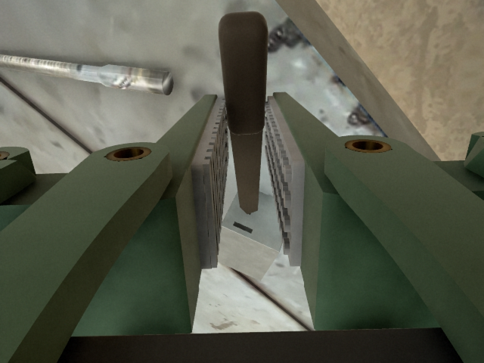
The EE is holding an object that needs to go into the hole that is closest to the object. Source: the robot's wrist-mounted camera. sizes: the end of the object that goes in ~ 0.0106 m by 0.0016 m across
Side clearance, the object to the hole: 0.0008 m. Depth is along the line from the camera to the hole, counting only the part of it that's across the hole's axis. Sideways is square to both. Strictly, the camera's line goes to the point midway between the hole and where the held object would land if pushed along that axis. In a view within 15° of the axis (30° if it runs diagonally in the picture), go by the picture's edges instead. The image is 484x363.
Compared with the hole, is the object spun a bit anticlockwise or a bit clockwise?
anticlockwise

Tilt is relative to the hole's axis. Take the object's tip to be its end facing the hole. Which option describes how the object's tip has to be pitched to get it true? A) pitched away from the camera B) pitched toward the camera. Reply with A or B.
B

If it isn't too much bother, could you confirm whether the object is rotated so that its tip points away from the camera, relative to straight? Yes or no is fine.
Yes

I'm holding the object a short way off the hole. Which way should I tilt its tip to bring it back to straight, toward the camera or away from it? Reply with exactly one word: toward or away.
toward

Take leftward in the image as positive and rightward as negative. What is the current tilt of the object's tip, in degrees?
-11°

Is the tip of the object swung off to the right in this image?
Yes.

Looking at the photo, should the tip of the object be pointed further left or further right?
It should be pointed further left.
